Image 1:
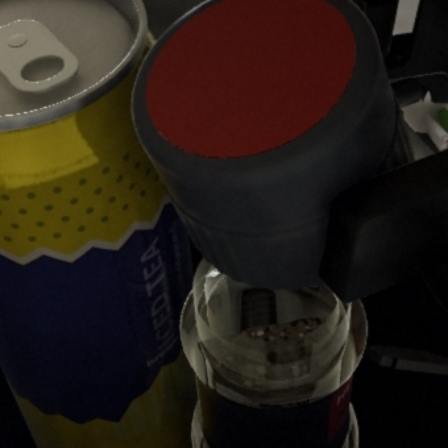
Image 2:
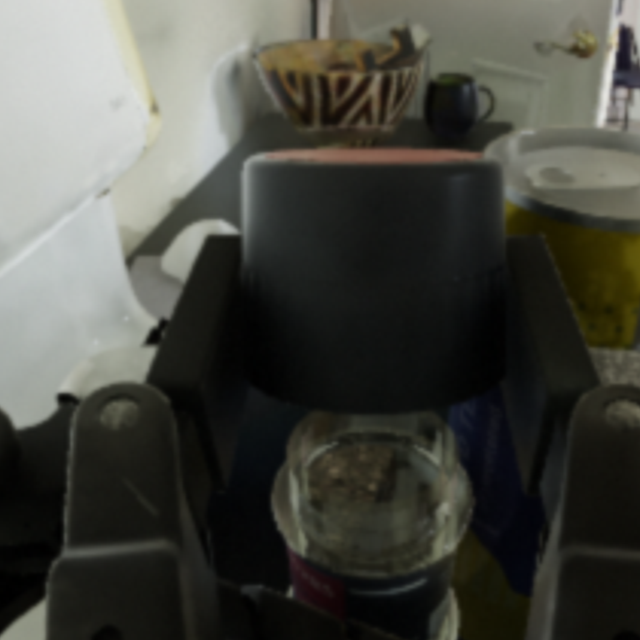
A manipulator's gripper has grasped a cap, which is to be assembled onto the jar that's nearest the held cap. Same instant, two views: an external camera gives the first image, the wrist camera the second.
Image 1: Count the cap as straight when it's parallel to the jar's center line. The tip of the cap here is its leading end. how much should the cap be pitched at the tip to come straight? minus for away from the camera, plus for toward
+10.0°
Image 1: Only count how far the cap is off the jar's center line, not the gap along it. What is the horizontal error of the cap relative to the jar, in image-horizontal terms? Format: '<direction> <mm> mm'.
right 4.9 mm
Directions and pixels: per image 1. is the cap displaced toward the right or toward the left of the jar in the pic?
toward the right
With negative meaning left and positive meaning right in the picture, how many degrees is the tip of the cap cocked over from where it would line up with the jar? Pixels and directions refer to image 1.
13.8°
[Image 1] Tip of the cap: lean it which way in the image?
Left
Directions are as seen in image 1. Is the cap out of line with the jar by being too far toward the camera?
No
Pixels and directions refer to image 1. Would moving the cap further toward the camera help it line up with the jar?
Yes
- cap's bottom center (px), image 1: [296, 186]
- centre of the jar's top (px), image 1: [271, 285]
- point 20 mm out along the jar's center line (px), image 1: [270, 221]
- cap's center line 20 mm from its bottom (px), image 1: [268, 122]
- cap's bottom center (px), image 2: [374, 360]
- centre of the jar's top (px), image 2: [373, 449]
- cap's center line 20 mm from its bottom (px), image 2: [374, 241]
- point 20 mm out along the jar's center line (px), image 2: [373, 369]
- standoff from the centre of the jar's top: 26.4 mm
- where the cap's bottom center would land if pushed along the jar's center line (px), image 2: [373, 470]
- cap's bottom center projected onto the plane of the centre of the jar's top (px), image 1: [294, 273]
